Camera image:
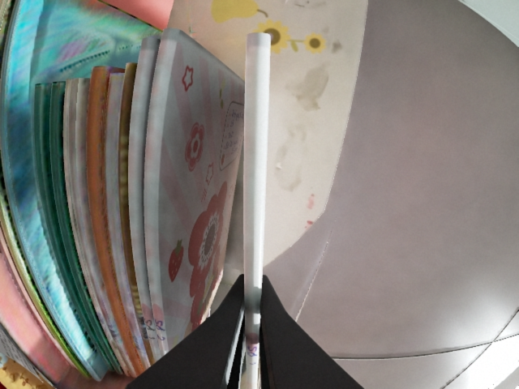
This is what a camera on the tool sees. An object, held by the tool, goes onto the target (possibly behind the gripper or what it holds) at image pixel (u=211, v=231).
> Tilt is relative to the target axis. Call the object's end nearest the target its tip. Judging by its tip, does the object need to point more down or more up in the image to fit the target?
up
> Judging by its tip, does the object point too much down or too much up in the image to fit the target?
down
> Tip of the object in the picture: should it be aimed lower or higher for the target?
higher
